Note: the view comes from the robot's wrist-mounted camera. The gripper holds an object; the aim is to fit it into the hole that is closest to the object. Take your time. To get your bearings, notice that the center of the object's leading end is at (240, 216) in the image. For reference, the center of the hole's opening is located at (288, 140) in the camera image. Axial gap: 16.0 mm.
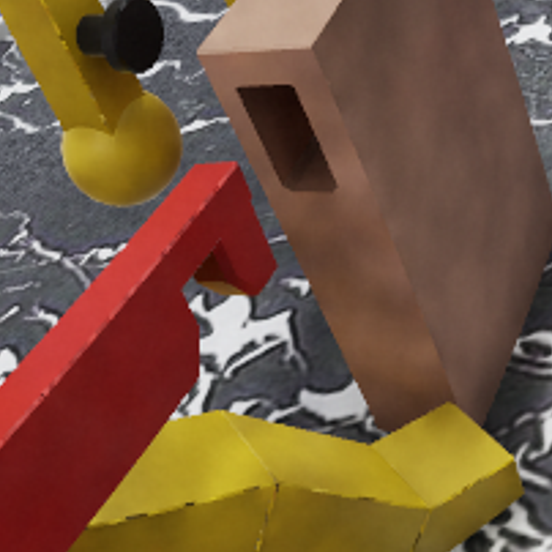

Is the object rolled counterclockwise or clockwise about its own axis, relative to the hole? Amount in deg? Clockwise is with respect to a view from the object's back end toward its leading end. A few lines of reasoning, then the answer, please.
Across its leading end, its midline runs from (216, 161) to (262, 267)
Matched to the hole, that would run from (218, 161) to (260, 267)
So it's rolled about 2° counterclockwise
Answer: Counterclockwise, 2°

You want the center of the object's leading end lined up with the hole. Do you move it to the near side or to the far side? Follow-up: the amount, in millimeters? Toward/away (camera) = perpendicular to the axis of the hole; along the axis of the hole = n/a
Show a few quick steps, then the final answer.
Leading end at (240, 216), hole at (288, 140)
Gap along the axis ≈ 16.0 mm
Pushed straight in, it lands at (298, 124)
Its miss has a component of 18.9 px to the near side
Scale that way ≈ 5.26 px/mm
Offset = 18.9 / 5.26 = 3.6 mm
Answer: Far side, 3.6 mm

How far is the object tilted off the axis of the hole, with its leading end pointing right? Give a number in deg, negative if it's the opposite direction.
3

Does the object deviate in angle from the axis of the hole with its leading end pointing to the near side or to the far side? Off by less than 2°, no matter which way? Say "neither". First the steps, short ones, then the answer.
Leading end at (240, 216)
30 mm back along its center line: (94, 400)
If it were straight, that would be at (98, 422)
The difference has a component of 13.5 px to the near side
At about 3.86 px/mm, that's 13.5 / 3.86 = 3.5 mm
Its back end leans asin(3.5 / 30) = 7° that way, so its leading end points to the far side
Answer: Far side

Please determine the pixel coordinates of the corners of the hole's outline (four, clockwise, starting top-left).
(234, 86), (292, 84), (340, 192), (284, 191)

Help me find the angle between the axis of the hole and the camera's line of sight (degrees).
50°
